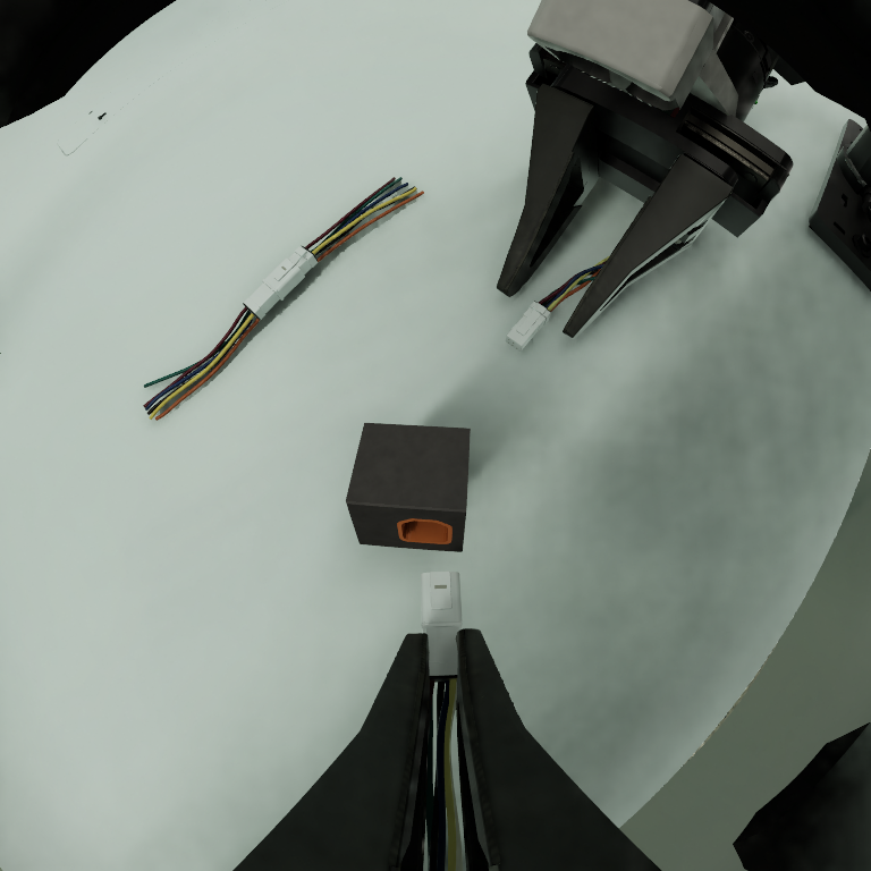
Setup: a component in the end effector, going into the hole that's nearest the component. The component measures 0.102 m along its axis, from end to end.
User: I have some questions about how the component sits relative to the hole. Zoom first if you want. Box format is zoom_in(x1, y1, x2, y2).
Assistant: zoom_in(340, 480, 580, 720)
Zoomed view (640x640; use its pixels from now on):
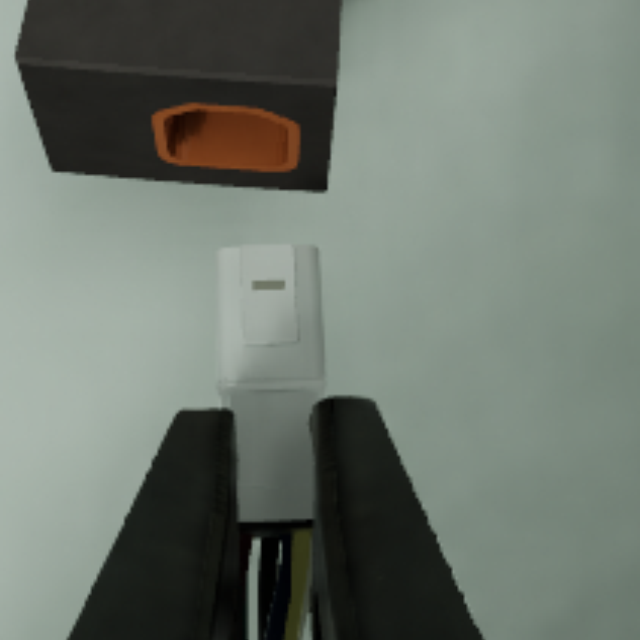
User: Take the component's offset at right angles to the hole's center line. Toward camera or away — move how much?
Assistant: 5.9 mm toward the camera.
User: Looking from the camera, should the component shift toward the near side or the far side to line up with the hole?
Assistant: Near side
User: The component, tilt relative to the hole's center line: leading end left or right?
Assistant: left
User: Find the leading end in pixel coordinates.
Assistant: (267, 261)
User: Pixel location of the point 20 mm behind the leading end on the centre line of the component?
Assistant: (274, 462)
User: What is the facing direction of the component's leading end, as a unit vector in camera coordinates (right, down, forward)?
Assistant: [-0.03, -0.77, 0.64]
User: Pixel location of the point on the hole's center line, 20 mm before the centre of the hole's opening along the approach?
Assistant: (205, 337)
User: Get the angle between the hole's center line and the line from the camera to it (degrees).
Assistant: 62
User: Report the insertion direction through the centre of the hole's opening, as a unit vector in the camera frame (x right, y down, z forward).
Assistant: [0.08, -0.75, 0.65]
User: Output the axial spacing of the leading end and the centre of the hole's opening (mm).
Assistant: 9.5
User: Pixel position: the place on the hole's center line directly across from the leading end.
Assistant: (216, 231)
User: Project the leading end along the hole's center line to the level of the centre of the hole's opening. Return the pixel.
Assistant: (274, 174)
